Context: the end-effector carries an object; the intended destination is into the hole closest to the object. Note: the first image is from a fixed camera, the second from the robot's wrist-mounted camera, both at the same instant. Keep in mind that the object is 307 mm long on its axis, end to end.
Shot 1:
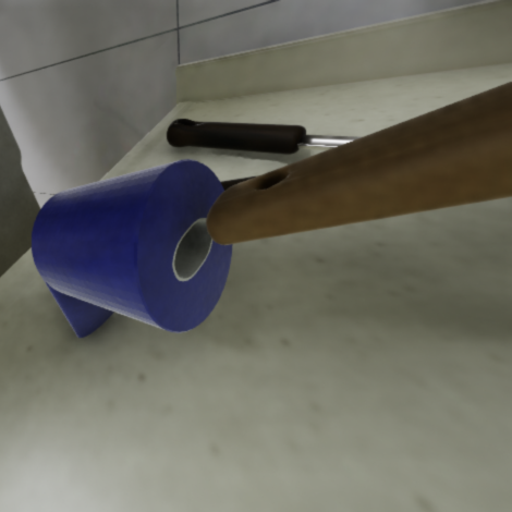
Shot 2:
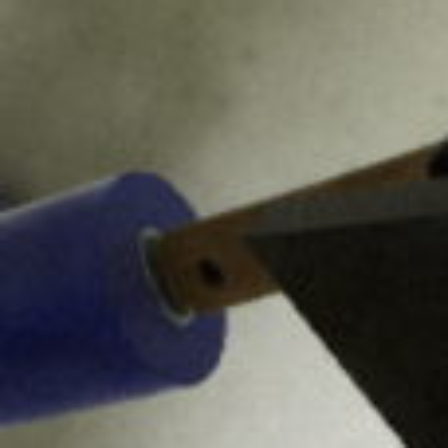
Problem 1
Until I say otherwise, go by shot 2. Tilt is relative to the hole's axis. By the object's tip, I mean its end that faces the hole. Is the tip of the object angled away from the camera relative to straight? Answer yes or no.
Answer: yes
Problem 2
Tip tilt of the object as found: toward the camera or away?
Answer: As found, the tip is tilted 13° away from the camera.
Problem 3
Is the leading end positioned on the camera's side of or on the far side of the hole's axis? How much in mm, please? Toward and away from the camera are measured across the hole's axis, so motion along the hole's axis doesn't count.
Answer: 9.2 mm to the camera's side
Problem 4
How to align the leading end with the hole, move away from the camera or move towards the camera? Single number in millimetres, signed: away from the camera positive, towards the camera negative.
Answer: 9.2
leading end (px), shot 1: (215, 218)
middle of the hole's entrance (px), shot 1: (194, 248)
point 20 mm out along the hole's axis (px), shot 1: (271, 252)
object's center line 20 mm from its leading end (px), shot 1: (308, 192)
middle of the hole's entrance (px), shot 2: (167, 276)
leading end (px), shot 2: (174, 276)
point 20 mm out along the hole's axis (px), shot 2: (241, 255)
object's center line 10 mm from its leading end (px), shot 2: (206, 266)
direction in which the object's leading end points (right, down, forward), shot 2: [-0.81, 0.36, 0.47]
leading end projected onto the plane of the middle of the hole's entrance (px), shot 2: (147, 283)
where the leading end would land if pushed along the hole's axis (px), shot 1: (190, 219)
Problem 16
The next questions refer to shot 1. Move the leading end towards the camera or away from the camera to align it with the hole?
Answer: away
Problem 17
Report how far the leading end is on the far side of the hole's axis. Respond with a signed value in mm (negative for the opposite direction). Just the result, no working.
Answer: -2.9
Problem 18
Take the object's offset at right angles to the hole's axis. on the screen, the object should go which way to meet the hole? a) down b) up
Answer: a
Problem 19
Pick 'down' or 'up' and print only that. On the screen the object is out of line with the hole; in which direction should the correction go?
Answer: down
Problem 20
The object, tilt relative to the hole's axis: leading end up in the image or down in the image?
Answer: down
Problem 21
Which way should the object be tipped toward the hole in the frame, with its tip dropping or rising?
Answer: rising
